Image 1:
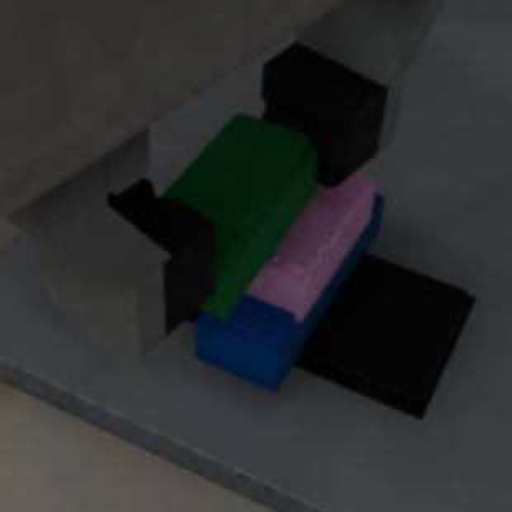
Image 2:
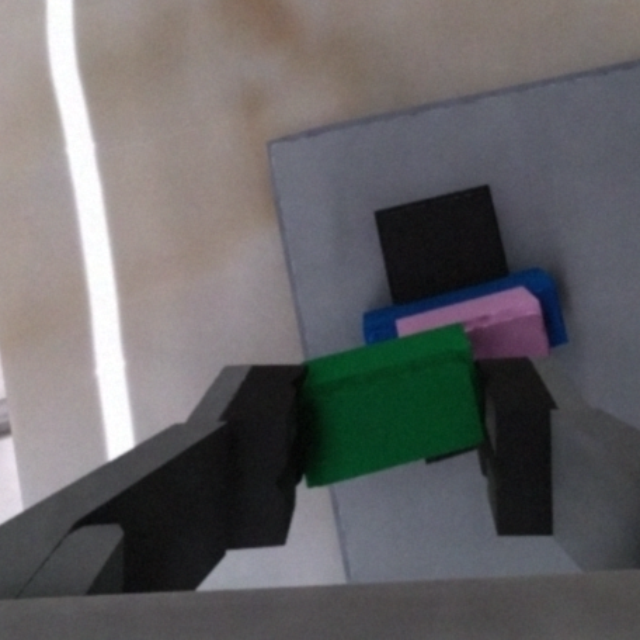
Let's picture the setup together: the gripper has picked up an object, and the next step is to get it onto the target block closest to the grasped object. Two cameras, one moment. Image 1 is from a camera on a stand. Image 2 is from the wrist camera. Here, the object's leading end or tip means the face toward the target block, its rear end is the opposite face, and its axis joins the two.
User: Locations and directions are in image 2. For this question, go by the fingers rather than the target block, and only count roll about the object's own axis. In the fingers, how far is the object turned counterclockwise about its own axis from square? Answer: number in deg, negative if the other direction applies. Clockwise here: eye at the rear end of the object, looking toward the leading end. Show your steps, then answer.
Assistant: Across its leading end, its midline runs from (308, 405) to (470, 362)
Square in the fingers, that would run from (306, 386) to (473, 380)
So it's rolled about 12° counterclockwise
So: 12
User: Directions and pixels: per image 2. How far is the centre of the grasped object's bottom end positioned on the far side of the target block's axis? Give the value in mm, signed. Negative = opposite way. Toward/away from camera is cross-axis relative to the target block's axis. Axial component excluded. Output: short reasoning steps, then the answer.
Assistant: Image 2: leading end at (390, 383), target block at (481, 361)
Image 1: leading end at (231, 231), target block at (304, 205)
Let g be the gap along the axis, d the offset away from image 2's camera, and s the offset to the right in image 2
s ≈ -18.6 mm
In image 2 it looks -4.8 mm out along the axis: 0.49 g + 0.86 d + 0.15 s = -4.8
In image 1 it looks -5.3 mm out along the axis: 0.77 g - 0.18 d + 0.61 s = -5.3
Solving: g = 6.4 mm, d = -6.0 mm
So: -6.0
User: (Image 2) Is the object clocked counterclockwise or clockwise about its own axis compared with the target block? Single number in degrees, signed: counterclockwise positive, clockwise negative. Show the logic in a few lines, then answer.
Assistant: Across its leading end, its midline runs from (308, 405) to (470, 362)
Matched to the target block, that would run from (308, 403) to (471, 363)
So it's rolled about 1° counterclockwise
So: 1
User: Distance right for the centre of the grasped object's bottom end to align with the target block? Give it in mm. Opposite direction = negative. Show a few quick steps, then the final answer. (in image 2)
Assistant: Leading end at (390, 383), target block at (481, 361)
Gap along the axis ≈ 6.6 mm
Pushed straight on, it lands at (388, 365)
Its miss has a component of 89.6 px left
Scale that way ≈ 4.81 px/mm
Offset = 89.6 / 4.81 = 18.6 mm
So: 18.6
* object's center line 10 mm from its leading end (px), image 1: (230, 184)
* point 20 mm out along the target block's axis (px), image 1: (313, 111)
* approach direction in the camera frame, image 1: [-0.10, 0.77, 0.63]
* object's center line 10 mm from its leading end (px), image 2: (390, 417)
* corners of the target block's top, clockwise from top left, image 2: (405, 346), (539, 309), (554, 375), (419, 415)
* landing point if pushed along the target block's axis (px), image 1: (230, 261)
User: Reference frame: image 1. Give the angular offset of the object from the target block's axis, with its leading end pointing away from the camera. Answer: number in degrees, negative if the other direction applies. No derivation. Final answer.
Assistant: 3
